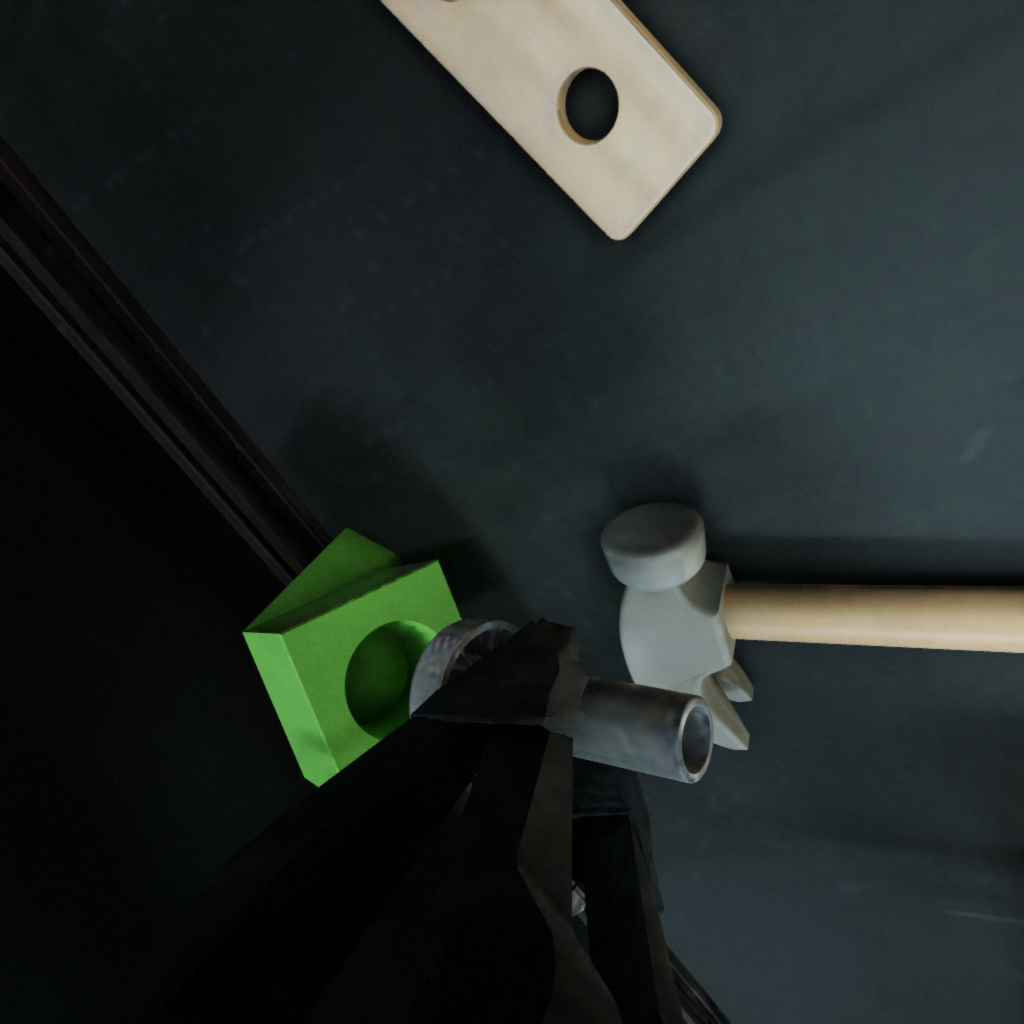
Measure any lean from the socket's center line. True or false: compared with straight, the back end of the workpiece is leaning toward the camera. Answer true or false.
false
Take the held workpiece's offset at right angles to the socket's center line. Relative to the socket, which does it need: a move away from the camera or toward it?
away
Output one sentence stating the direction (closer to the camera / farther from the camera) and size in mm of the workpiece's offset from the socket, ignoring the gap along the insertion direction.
The workpiece is 8.1 mm closer to the camera.
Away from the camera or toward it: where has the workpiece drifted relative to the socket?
Toward it
